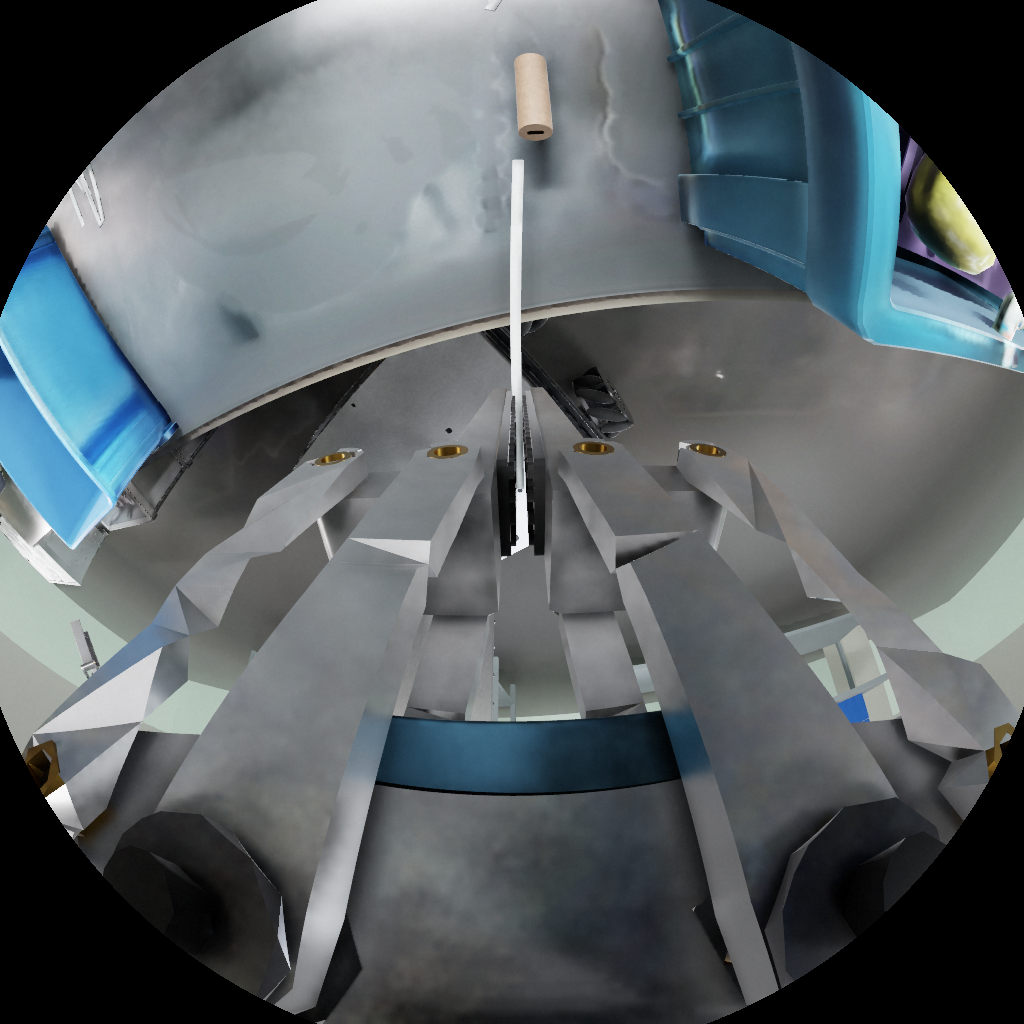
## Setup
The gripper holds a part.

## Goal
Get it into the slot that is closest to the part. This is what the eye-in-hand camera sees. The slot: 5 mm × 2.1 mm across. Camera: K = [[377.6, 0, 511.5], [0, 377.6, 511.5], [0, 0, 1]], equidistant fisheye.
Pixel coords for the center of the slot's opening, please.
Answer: (535, 132)
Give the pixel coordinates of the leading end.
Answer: (518, 160)
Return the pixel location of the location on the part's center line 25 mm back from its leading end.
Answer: (519, 232)
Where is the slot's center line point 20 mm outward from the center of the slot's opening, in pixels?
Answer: (538, 183)
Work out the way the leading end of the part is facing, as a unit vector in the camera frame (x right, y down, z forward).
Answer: [-0.01, -0.79, -0.61]
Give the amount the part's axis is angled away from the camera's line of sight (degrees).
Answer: 74
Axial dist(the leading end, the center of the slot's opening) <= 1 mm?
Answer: no
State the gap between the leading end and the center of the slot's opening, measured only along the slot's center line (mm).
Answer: 8.4
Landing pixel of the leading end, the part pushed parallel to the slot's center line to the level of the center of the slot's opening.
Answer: (517, 140)
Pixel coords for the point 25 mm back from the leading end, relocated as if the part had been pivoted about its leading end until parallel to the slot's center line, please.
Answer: (521, 227)
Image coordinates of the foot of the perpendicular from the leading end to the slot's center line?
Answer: (536, 152)
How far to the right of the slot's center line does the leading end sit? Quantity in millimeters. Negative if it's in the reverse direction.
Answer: -5.6
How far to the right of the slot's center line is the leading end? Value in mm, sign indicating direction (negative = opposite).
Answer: -5.6
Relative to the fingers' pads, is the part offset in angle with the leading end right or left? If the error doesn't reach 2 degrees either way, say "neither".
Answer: neither
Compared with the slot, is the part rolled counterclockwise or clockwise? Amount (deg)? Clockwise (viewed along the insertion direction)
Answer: Hard to tell from this view: probably between 15 degrees clockwise and 20 degrees counterclockwise. A closer look or another angle would help.
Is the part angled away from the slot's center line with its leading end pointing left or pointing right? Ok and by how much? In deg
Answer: 2 degrees right
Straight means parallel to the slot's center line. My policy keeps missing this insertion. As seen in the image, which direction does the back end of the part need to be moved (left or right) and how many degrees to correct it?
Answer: Right, 2 degrees
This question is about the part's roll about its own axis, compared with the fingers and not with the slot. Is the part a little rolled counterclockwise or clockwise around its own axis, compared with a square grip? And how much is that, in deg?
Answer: Hard to tell from this view: somewhere between 21 degrees clockwise and 14 degrees counterclockwise. I'd look again from closer, or from another side.
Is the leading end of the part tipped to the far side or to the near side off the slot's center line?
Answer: near side
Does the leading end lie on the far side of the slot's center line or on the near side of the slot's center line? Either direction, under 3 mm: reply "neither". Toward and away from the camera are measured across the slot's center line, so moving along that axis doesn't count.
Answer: far side
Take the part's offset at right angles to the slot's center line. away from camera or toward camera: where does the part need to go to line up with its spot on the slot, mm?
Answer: toward camera, 4.4 mm
